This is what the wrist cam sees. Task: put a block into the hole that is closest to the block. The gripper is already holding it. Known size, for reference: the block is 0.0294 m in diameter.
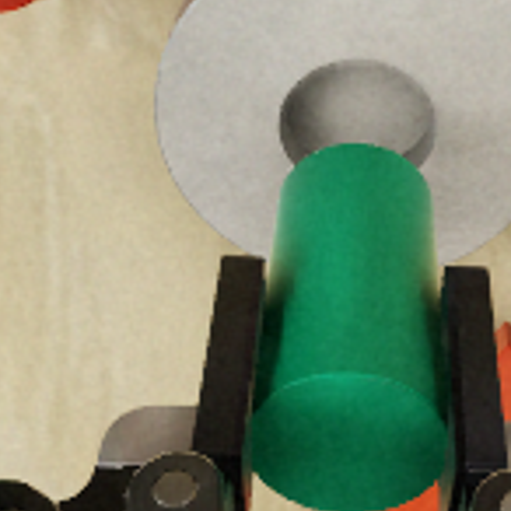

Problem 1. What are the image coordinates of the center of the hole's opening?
x=357, y=129

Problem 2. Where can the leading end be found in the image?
x=355, y=207

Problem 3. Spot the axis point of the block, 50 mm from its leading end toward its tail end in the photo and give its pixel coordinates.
x=349, y=400

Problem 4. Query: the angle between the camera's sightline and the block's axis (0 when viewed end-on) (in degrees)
35 deg

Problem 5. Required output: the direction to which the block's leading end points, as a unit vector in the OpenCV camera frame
[0.04, -0.58, 0.81]

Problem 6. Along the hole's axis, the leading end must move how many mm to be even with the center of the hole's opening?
21.2 mm

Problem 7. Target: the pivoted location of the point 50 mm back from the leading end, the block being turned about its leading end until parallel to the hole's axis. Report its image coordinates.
x=351, y=408

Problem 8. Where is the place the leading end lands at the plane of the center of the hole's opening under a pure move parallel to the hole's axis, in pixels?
x=356, y=145

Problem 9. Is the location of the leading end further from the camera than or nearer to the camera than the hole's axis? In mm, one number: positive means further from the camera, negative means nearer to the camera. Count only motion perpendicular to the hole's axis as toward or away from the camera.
4.0

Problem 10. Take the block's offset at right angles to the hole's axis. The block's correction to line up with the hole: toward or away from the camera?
Toward

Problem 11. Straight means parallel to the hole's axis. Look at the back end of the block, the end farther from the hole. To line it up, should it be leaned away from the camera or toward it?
Away

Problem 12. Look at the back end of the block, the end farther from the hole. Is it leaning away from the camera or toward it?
Toward it

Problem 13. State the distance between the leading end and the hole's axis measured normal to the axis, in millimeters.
4.0 mm
